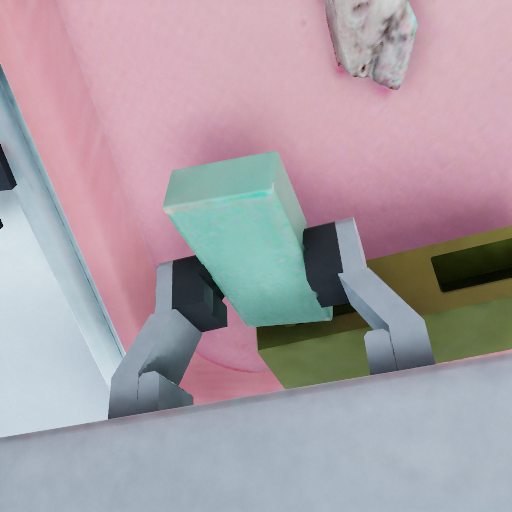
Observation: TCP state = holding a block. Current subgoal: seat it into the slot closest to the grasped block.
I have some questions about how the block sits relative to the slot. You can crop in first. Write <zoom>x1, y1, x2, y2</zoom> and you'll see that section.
<zoom>150, 120, 440, 410</zoom>
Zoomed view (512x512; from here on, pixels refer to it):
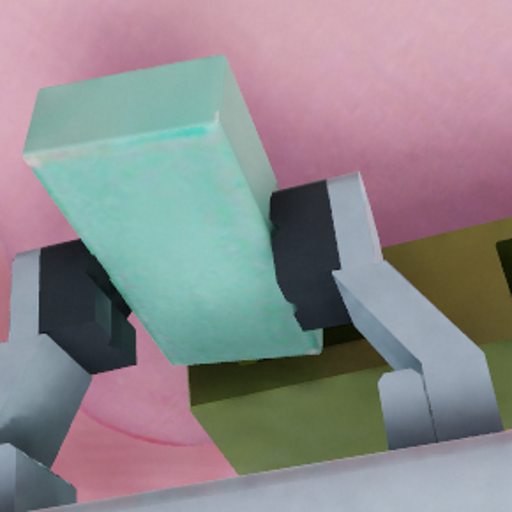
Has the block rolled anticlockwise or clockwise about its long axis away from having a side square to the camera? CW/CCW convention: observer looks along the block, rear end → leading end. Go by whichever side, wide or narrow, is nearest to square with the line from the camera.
Clockwise
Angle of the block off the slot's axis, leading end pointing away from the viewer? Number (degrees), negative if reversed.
-0.7
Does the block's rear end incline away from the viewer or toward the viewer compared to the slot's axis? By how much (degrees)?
0.7° away
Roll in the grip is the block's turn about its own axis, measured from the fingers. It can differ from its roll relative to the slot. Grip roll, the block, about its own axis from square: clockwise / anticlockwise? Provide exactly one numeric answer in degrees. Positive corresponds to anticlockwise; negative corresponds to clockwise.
-7.2
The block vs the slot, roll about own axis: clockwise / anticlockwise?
Clockwise
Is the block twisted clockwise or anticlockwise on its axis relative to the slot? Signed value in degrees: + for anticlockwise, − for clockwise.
-8.8
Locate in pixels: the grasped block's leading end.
(246, 330)
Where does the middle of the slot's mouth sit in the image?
(309, 317)
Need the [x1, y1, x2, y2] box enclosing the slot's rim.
[232, 269, 393, 366]
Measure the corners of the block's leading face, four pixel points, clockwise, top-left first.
(177, 307), (323, 292), (323, 355), (171, 367)
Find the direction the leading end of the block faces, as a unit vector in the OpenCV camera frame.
[0.32, 0.57, 0.76]
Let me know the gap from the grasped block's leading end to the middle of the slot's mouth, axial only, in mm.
7.5
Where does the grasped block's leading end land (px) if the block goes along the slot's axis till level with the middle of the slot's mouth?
(257, 349)
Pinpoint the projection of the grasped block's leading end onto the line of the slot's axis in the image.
(300, 297)
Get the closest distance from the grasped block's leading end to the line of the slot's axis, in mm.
11.7
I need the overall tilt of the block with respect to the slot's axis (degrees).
0.7
